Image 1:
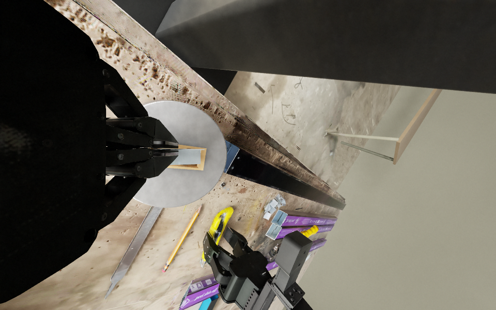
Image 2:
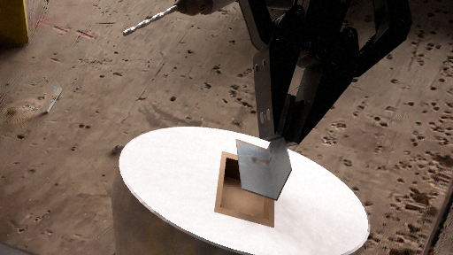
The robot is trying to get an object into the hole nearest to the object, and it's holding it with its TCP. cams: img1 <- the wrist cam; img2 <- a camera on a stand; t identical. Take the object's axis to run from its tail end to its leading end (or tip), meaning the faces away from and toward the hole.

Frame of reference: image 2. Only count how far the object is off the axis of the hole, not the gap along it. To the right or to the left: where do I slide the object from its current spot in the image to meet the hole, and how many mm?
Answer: To the left, 1 mm

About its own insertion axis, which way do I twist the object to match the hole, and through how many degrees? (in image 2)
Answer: Clockwise, through 7 degrees.

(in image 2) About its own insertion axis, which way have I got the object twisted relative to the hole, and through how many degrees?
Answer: Counterclockwise, through 7 degrees.

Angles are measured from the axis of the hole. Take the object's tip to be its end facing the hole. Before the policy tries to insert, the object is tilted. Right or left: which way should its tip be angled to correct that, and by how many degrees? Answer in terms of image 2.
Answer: Right, 7 degrees
